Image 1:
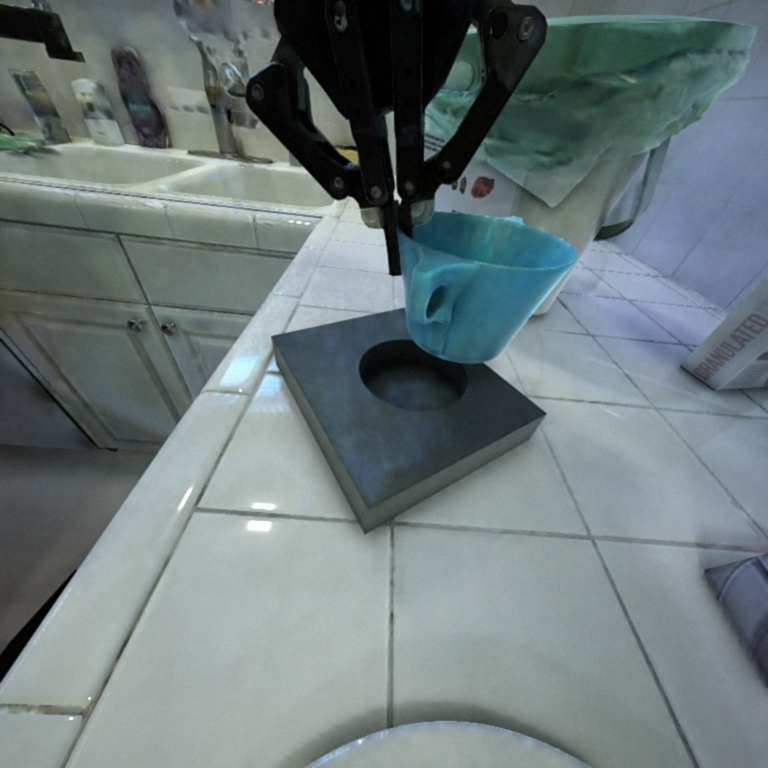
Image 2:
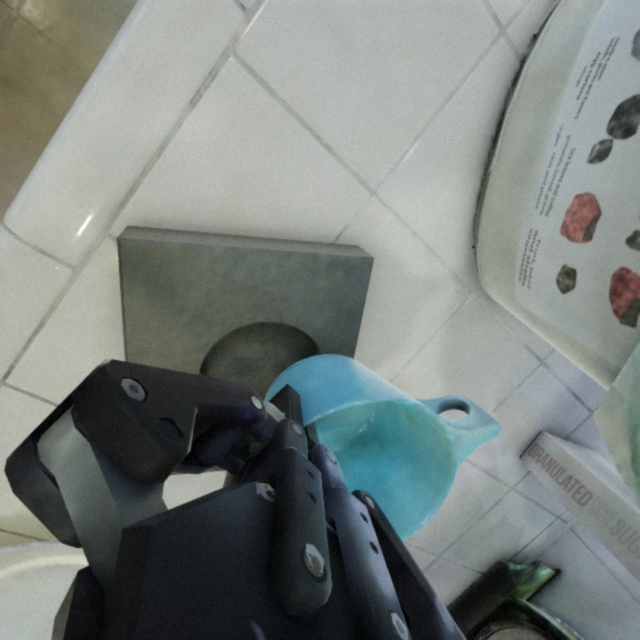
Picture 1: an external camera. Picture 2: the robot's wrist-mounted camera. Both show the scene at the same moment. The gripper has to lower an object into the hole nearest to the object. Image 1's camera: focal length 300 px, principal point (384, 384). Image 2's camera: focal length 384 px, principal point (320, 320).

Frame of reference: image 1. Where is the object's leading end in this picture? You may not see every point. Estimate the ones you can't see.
(454, 335)
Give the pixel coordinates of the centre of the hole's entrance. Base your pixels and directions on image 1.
(413, 370)
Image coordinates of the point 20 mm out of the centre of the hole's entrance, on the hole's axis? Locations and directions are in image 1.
(418, 347)
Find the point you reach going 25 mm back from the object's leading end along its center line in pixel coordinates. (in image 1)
(464, 302)
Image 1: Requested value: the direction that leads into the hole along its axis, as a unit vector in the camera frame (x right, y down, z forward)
[-0.10, 0.73, 0.67]
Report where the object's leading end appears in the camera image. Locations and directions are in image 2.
(319, 402)
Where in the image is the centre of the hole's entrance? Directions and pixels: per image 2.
(264, 379)
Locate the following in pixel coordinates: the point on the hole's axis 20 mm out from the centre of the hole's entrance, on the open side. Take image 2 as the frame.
(268, 398)
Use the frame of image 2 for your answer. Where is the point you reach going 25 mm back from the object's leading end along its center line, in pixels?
(332, 431)
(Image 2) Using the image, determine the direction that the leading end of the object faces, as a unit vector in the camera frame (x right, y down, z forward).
[-0.26, -0.42, 0.87]
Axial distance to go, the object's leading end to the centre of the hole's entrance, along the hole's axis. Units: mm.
23.4 mm
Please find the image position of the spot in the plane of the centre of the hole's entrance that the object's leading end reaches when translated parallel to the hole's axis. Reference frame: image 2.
(310, 380)
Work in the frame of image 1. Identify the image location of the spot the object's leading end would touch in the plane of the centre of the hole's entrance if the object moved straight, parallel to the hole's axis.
(446, 361)
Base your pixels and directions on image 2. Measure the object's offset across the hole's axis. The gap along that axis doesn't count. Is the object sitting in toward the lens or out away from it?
out
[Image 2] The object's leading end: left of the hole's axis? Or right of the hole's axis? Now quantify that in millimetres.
27.0 mm right
